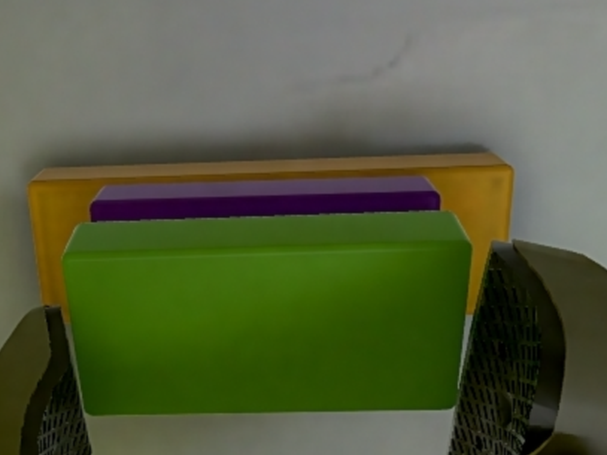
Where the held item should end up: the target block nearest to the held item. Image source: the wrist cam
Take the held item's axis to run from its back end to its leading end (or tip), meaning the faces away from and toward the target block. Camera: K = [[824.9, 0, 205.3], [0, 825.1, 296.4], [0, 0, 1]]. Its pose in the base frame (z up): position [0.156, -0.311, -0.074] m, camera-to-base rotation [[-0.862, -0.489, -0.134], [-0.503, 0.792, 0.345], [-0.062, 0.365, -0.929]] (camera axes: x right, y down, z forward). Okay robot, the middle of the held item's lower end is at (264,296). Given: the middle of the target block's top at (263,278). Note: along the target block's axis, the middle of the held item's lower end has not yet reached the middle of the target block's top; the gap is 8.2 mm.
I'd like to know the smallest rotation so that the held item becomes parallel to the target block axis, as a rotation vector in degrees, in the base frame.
[5, 4, 0]
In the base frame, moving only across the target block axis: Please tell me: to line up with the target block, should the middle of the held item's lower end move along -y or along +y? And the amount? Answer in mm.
0 mm
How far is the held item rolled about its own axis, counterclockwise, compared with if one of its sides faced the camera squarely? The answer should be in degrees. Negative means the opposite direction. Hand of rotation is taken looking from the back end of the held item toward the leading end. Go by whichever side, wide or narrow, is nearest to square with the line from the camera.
-0.6
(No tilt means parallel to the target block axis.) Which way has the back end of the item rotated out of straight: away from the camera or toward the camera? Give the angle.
Away from the camera, 6.9°
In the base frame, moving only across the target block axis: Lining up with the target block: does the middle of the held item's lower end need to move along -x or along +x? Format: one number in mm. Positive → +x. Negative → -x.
0
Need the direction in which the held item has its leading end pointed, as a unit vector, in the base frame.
[0.07, -0.09, -0.99]
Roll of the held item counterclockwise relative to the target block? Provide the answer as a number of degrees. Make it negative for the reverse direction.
0.3
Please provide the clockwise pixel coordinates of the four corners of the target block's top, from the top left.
(85,200), (444,190), (434,354), (101,358)
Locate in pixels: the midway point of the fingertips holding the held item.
(265,309)
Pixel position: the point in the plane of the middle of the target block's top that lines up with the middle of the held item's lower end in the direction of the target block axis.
(264,279)
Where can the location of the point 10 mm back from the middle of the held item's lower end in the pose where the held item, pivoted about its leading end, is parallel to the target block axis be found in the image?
(264,320)
